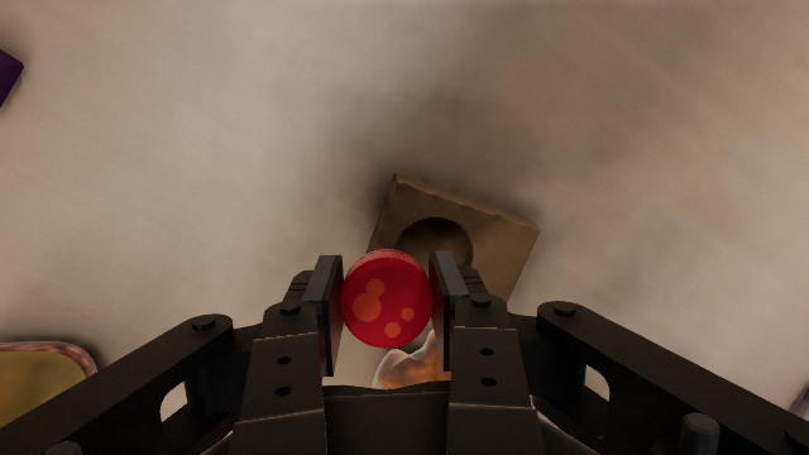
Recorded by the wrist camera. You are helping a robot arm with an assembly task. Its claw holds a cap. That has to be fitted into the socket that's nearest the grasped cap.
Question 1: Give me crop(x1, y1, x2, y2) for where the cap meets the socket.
crop(240, 130, 560, 450)
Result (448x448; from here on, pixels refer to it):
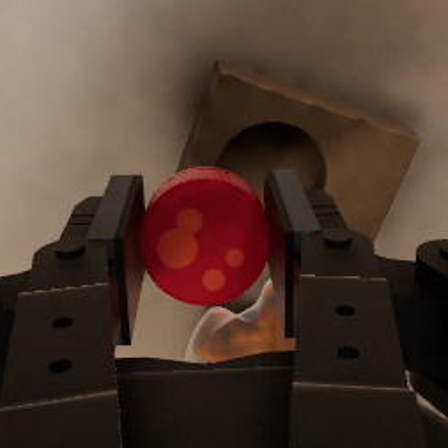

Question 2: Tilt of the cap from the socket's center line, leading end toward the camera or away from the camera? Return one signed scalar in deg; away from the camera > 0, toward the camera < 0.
12
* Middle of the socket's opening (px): (270, 176)
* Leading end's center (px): (204, 226)
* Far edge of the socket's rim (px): (281, 226)
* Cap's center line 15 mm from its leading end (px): (206, 243)
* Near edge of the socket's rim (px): (259, 123)
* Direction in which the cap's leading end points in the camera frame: [-0.05, -0.11, 0.99]
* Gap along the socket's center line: 30 mm
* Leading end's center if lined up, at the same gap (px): (287, 222)
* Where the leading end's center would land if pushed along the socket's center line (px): (200, 179)
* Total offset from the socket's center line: 20 mm
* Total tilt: 12 degrees
